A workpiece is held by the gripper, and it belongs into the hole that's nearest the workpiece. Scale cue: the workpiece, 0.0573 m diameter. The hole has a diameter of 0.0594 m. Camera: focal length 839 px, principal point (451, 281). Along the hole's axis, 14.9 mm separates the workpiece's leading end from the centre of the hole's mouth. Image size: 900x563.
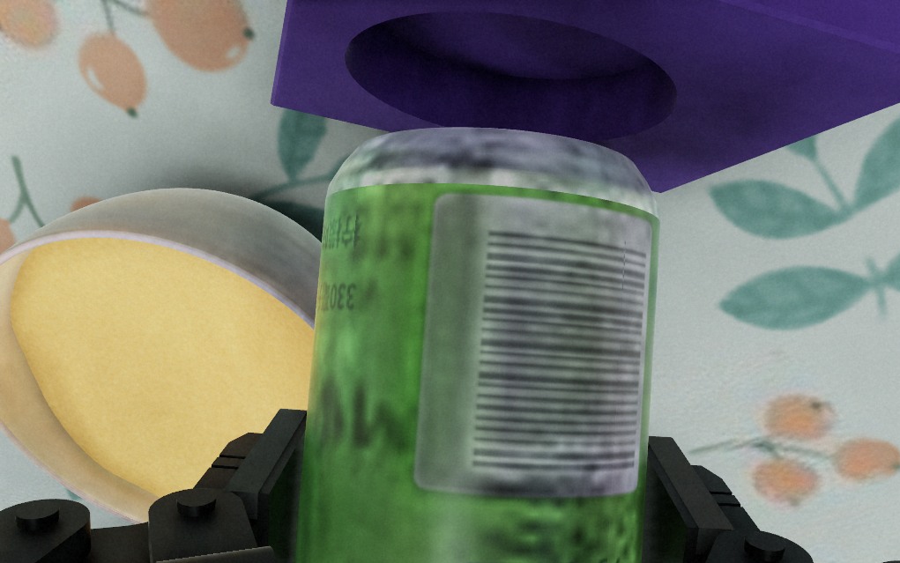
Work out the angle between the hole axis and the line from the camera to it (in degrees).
69

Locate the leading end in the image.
(494, 163)

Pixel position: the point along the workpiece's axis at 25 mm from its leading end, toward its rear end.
(484, 306)

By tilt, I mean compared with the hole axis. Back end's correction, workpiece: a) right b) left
b

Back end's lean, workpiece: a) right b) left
a

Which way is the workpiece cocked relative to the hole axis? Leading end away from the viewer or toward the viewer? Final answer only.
toward

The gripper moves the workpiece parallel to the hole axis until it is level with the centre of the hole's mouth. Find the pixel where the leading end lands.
(507, 82)

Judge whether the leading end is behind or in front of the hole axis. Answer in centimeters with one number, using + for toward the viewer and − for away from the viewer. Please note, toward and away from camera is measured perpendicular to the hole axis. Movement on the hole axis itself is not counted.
0.28

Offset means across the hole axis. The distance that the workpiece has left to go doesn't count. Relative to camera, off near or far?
Near

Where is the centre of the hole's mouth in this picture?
(508, 88)

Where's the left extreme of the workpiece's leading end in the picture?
(352, 153)

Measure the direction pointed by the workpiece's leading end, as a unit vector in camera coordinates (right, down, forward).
[0.07, -0.99, 0.08]

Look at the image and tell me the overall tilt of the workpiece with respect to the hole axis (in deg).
5
